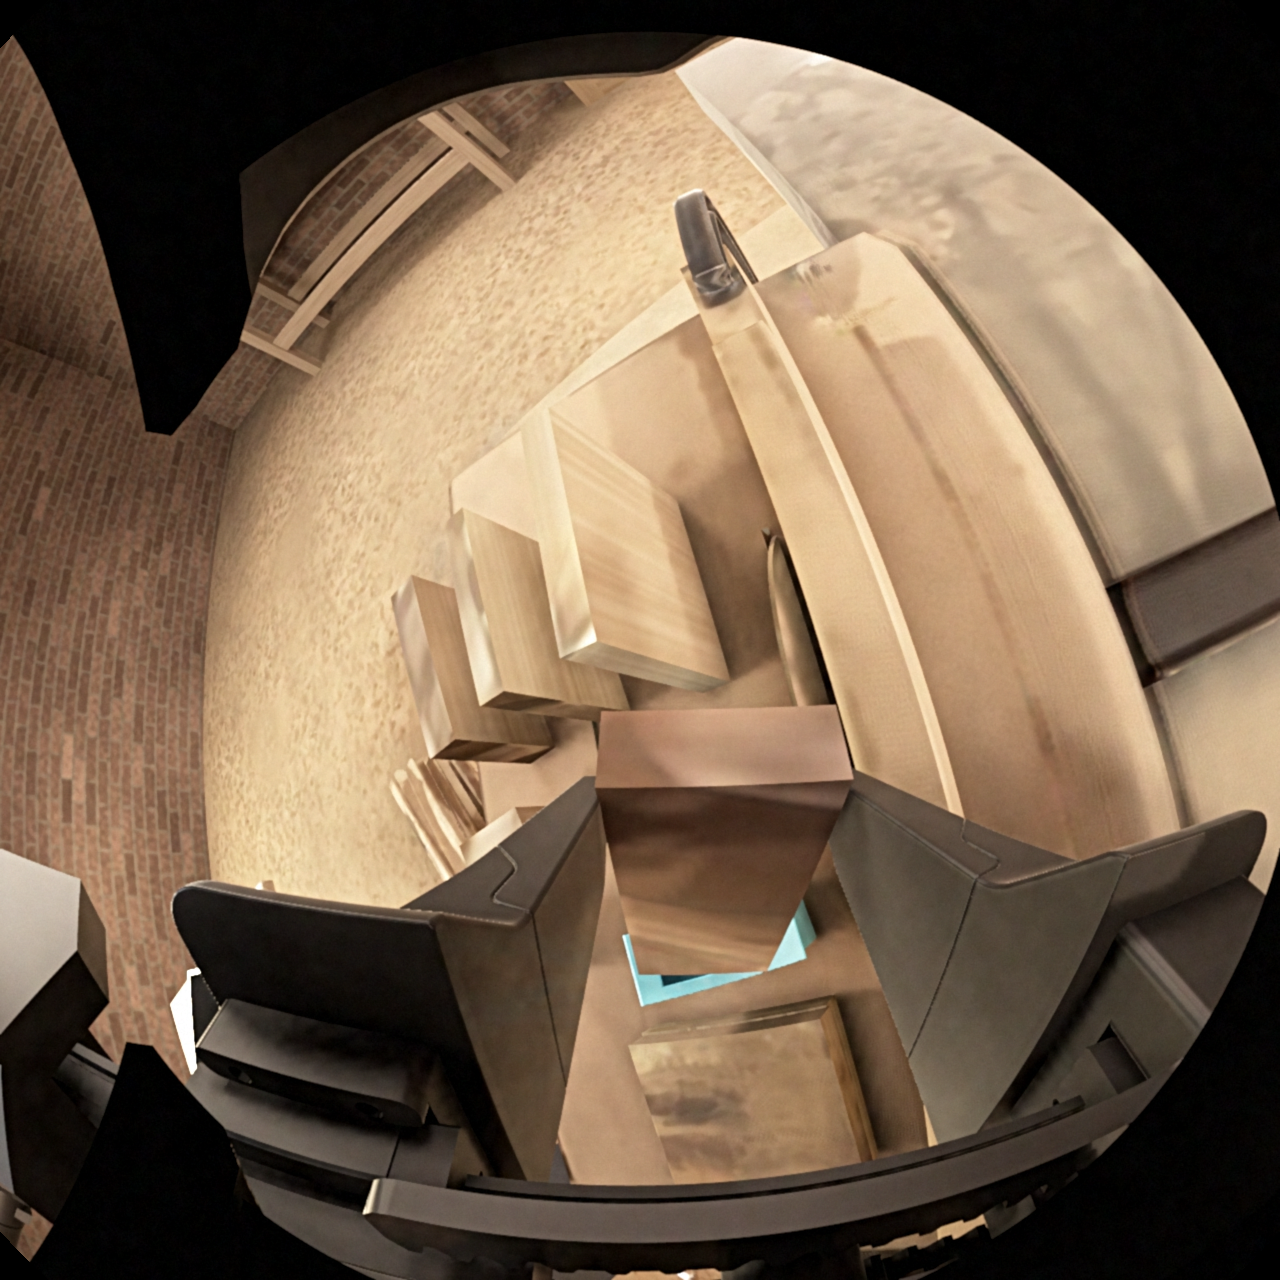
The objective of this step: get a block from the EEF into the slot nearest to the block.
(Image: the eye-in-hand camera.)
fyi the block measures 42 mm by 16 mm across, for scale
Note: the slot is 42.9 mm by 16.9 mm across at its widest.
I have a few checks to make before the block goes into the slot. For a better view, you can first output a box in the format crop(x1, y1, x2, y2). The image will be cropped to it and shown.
crop(440, 670, 1050, 1280)
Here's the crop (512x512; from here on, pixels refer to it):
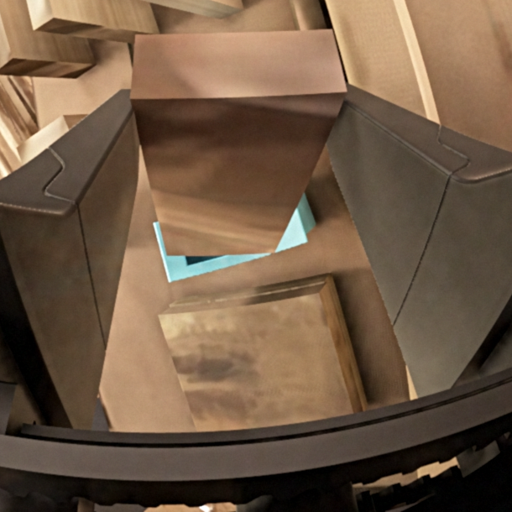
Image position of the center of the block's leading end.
[220, 236]
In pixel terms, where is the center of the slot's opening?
[227, 238]
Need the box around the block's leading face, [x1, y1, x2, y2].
[166, 216, 274, 256]
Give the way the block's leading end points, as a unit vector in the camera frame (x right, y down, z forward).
[0.06, 0.72, 0.69]
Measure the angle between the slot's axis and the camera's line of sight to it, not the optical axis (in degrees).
2 degrees
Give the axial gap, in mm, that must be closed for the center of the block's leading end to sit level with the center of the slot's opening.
Hard to tell from nearly end-on: roughly 14 to 39 mm. A look from the side would help.
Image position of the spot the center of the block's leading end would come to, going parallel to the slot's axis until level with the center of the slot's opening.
[219, 236]
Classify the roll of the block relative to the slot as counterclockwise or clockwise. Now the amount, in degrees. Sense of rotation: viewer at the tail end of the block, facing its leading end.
clockwise, 15 degrees
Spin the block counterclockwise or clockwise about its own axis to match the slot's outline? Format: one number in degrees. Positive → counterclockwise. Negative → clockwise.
15
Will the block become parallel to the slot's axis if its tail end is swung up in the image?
no
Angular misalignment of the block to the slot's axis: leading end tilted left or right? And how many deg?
left, 1 degree
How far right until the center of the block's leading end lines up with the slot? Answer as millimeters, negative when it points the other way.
3.5
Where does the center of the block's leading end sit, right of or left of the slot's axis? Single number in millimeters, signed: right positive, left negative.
-3.5
